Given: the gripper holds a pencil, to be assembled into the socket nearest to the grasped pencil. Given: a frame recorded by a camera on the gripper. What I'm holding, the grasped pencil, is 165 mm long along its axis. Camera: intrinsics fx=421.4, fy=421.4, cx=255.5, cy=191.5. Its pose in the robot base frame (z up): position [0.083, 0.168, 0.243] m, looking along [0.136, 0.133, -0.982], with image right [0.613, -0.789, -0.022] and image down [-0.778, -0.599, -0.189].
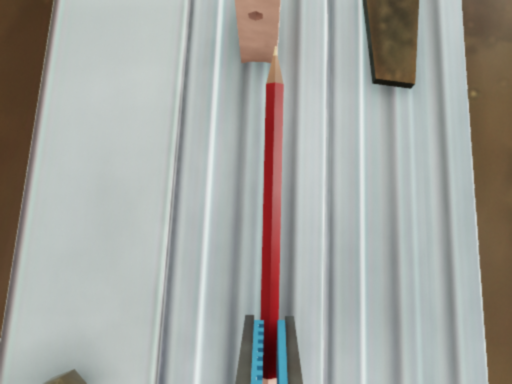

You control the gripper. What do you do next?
Tilt the pencil's rear end 9 degrees toward the viewer, pivoting on its leading end. Move the pencil 8.8 mm to the left and 0.5 mm away from the viewer. Then slide it straight in.
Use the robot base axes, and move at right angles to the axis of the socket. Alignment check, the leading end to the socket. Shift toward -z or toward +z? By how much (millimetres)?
-z, 0.3 mm
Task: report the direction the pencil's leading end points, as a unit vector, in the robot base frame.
[0.80, 0.58, 0.16]
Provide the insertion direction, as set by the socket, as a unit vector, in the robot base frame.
[0.82, 0.58, 0.00]
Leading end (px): (275,46)
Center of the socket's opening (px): (255,15)
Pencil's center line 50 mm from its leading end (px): (272,169)
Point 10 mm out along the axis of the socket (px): (254,38)
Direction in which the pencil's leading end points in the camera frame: [0.02, -1.00, 0.03]
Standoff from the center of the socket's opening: 13.6 mm
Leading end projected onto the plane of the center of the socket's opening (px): (276,16)
